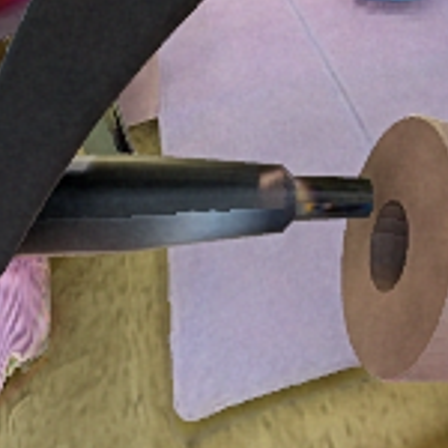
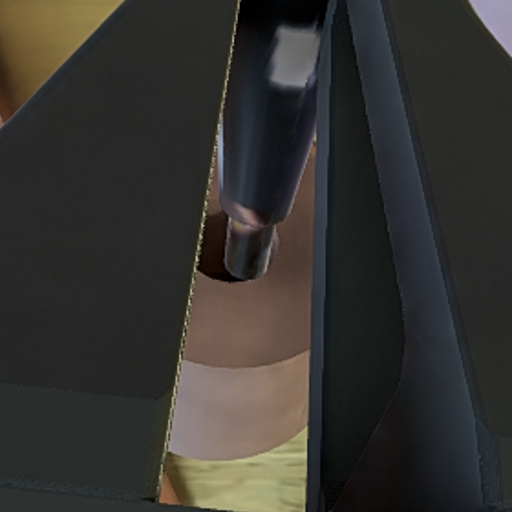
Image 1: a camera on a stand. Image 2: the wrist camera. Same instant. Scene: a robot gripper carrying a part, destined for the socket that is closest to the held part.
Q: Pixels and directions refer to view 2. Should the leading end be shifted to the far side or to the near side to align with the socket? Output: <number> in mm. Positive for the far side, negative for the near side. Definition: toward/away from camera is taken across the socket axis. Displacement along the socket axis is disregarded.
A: 6.1
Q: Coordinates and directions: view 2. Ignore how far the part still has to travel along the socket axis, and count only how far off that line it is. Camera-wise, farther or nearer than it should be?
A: Nearer
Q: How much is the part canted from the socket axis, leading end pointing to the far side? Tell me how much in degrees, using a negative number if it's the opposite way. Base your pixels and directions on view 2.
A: -10.2
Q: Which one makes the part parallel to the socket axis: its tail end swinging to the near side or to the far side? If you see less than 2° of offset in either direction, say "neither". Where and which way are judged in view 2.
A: Near side
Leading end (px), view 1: [368, 197]
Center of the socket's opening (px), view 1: [387, 246]
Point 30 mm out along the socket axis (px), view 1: [170, 220]
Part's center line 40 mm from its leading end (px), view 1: [63, 201]
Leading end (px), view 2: [245, 263]
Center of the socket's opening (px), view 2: [229, 239]
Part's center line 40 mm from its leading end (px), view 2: [283, 20]
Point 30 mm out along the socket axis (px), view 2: [249, 104]
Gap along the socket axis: 4.9 mm
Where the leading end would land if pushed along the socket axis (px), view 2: [242, 282]
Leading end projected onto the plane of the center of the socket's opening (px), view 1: [401, 203]
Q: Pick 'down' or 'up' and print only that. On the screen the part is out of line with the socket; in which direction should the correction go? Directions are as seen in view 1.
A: down
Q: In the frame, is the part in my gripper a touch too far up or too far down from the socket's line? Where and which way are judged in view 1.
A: up
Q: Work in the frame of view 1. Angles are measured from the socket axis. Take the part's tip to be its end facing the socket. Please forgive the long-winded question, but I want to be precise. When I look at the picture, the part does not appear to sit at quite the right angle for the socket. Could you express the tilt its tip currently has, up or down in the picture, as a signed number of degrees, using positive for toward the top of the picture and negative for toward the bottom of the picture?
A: +7.7°
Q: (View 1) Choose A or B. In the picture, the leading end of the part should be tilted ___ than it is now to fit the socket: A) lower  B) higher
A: A
